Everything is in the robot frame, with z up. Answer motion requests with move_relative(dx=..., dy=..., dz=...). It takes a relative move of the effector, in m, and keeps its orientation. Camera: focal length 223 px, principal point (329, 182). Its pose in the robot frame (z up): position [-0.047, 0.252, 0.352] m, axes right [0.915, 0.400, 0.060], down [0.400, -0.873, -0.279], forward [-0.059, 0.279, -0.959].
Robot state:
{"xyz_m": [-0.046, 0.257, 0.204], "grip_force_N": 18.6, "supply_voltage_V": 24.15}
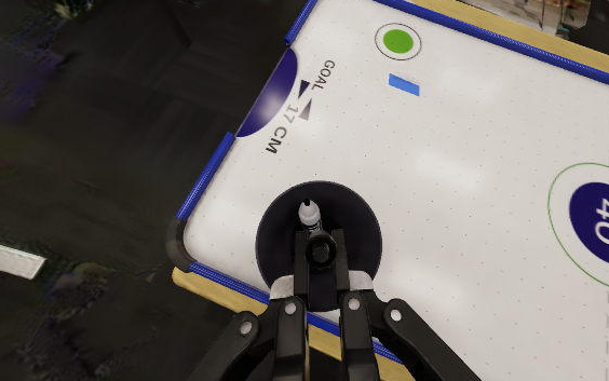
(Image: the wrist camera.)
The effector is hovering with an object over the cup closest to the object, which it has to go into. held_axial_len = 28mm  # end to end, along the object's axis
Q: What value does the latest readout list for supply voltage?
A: 24.15 V
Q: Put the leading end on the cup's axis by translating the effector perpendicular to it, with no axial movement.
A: move_relative(dx=0.000, dy=0.001, dz=0.000)
